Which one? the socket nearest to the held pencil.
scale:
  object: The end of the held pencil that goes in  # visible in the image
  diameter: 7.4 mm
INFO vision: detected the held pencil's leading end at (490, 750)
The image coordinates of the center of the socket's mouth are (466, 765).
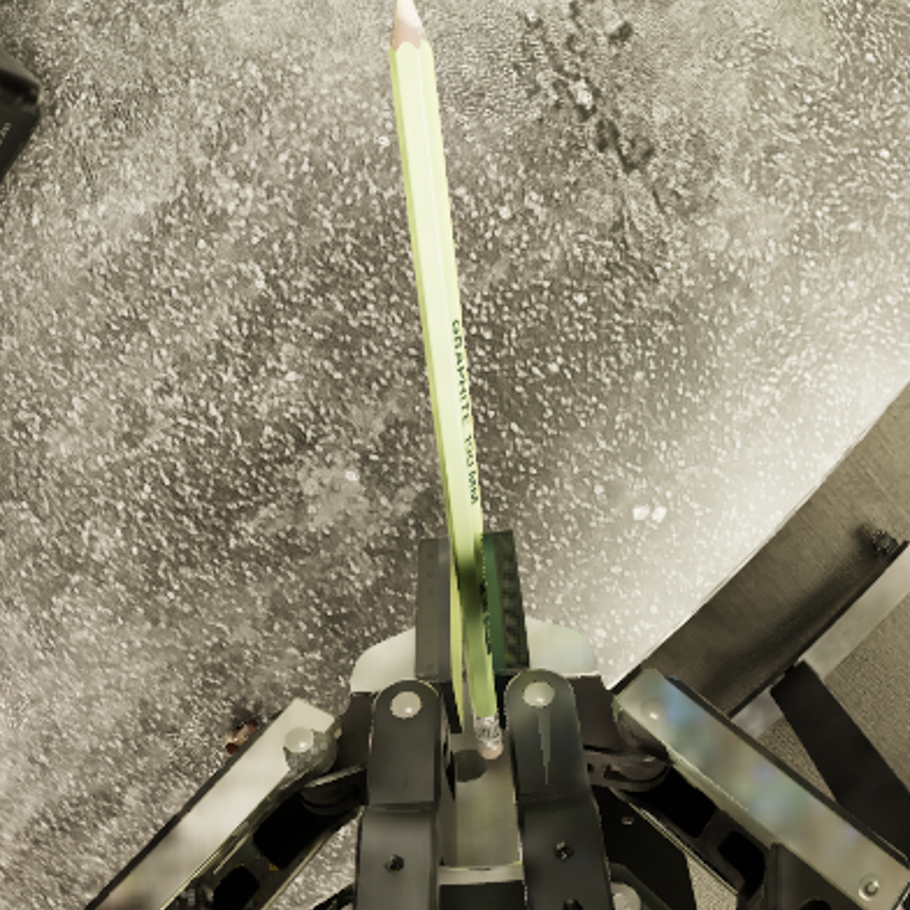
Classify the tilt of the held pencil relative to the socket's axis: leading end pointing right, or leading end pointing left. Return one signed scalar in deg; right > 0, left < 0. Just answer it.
-4
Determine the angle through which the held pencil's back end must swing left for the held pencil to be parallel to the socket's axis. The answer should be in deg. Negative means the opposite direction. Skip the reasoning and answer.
4
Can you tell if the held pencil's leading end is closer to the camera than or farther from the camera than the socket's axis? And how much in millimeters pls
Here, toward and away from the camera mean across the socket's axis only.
farther, 1 mm
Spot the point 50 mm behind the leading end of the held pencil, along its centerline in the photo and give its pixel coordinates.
(476, 625)
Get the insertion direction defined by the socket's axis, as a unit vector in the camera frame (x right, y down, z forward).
[0.17, 0.89, 0.43]
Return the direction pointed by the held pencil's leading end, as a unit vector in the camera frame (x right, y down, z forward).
[0.10, 0.90, 0.43]
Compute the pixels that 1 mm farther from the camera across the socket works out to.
2.7
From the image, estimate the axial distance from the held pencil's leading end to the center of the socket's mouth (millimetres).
3 mm
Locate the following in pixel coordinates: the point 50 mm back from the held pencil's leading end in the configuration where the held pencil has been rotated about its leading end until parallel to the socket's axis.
(463, 627)
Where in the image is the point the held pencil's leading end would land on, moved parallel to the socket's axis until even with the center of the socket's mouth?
(491, 756)
